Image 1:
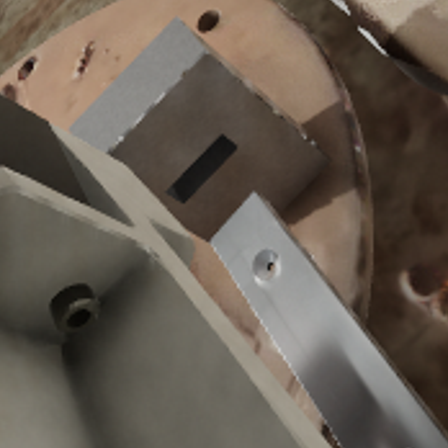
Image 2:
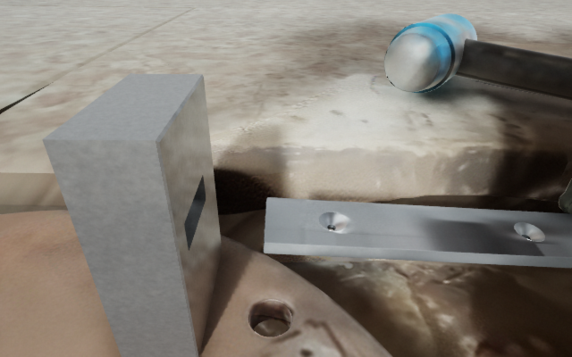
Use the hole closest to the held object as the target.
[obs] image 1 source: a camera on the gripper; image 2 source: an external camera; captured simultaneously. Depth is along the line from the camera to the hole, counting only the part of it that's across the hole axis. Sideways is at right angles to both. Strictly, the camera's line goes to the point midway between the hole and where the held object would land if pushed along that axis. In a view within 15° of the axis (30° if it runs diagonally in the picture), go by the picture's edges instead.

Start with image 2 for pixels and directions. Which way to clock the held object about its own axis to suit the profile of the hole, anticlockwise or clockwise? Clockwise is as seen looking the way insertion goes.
Clockwise
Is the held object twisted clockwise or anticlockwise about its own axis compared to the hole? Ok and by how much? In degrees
Anticlockwise, 4°
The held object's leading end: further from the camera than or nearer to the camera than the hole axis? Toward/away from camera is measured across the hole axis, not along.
Further
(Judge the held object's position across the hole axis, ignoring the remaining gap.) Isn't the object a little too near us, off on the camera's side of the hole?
No
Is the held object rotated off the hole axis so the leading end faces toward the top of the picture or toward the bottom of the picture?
Up
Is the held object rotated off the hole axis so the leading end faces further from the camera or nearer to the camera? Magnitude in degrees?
Nearer, 2°
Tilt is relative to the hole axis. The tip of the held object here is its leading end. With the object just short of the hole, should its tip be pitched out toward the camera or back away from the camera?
Back away from the camera
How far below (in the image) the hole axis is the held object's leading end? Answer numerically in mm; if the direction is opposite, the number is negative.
4.1
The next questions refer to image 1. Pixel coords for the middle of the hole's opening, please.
x=202, y=169
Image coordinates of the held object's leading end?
x=235, y=217
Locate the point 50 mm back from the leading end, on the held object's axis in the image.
x=327, y=347
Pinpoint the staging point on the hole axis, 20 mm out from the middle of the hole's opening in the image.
x=228, y=208
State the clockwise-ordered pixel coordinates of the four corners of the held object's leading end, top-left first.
x=254, y=189, x=262, y=194, x=217, y=244, x=208, y=241
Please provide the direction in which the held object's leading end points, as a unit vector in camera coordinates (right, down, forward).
[-0.45, -0.48, 0.75]
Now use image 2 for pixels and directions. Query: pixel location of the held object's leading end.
x=264, y=223
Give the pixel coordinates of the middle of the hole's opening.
x=196, y=209
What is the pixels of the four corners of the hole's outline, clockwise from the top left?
x=203, y=173, x=206, y=198, x=188, y=252, x=184, y=224
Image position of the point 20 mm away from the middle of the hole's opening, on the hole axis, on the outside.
x=261, y=210
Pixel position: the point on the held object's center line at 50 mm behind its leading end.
x=422, y=231
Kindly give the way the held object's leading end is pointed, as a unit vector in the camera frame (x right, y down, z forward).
[-1.00, -0.06, -0.04]
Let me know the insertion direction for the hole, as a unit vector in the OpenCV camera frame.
[-1.00, -0.01, -0.01]
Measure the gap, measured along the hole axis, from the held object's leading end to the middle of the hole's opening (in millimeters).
21.0 mm
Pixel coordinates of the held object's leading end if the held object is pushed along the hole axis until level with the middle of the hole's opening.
x=197, y=223
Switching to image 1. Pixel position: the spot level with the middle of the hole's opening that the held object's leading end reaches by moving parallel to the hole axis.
x=208, y=176
